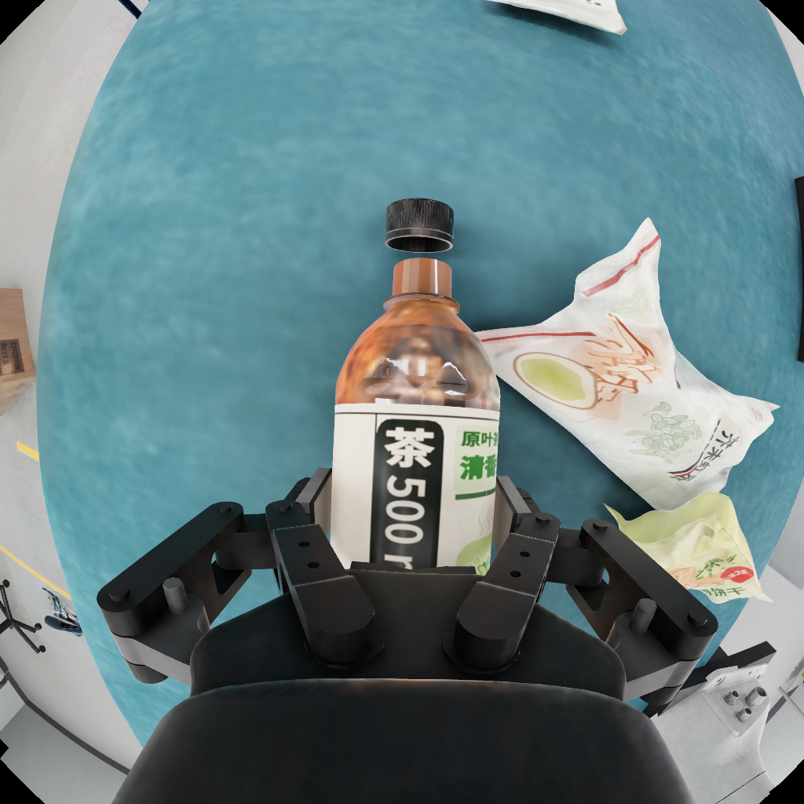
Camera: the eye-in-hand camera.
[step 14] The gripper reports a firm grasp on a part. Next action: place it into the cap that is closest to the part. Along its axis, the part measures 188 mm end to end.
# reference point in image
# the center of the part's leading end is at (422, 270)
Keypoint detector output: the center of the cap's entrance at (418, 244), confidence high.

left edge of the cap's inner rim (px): (387, 244)
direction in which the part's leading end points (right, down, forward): [0.05, -1.00, 0.07]
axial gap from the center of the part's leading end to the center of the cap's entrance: 11.4 mm
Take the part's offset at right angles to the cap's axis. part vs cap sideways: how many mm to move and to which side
2.2 mm, left
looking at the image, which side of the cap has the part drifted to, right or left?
right
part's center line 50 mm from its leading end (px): (418, 384)
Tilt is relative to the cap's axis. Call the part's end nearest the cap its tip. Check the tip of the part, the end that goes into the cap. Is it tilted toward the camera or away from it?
Away from it
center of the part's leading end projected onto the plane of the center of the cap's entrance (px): (423, 245)
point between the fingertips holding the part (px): (412, 495)
